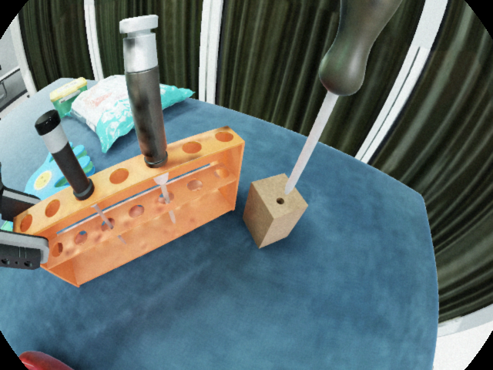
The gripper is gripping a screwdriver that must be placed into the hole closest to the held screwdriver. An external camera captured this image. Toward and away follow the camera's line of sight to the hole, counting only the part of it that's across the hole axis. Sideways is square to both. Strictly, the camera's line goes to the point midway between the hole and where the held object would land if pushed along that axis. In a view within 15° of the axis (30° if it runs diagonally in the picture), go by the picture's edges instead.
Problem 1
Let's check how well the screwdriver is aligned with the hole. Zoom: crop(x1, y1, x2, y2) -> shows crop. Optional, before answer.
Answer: crop(230, 150, 330, 250)
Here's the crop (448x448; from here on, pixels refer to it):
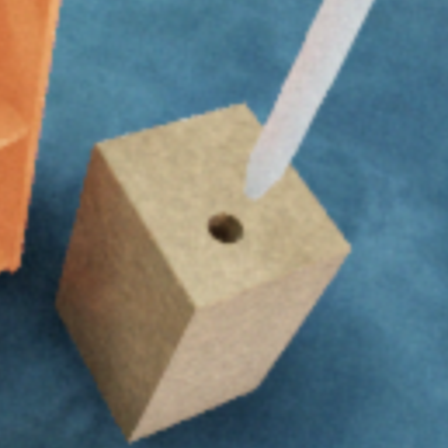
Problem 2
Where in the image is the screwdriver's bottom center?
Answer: (252, 193)
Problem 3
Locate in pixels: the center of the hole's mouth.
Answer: (225, 228)
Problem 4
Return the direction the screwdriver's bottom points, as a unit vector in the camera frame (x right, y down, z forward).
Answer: [-0.17, 0.65, 0.74]
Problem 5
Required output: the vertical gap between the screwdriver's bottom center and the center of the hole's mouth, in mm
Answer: 10.1 mm
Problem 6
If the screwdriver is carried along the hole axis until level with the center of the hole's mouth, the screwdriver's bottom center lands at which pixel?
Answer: (234, 230)
